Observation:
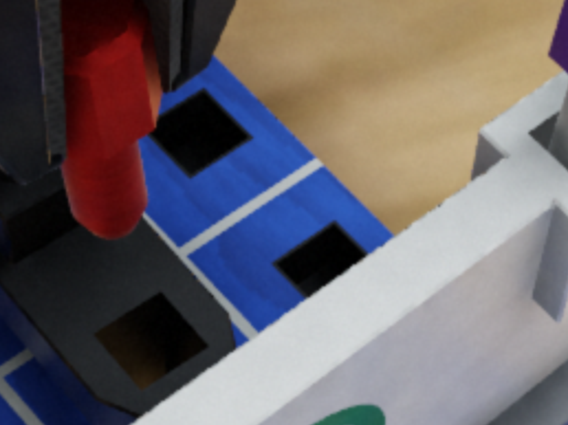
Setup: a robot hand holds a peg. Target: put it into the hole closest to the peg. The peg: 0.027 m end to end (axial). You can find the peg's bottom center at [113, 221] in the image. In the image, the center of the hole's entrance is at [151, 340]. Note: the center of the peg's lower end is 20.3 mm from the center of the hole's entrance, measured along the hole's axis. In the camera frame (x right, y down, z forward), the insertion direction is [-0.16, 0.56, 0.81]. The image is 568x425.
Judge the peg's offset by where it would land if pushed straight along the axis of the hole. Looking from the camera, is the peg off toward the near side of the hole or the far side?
Far side
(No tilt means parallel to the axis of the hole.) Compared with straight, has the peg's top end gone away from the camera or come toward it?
Away
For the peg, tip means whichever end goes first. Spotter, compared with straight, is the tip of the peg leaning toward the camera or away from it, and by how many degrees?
Toward the camera, 4°
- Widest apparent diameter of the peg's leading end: 63 px
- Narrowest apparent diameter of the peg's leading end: 49 px
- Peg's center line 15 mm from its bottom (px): [90, 110]
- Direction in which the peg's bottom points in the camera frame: [-0.09, 0.60, 0.79]
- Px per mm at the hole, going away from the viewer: 9.3
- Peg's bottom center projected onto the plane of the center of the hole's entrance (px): [124, 337]
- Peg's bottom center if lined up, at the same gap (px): [143, 224]
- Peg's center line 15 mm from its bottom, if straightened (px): [103, 119]
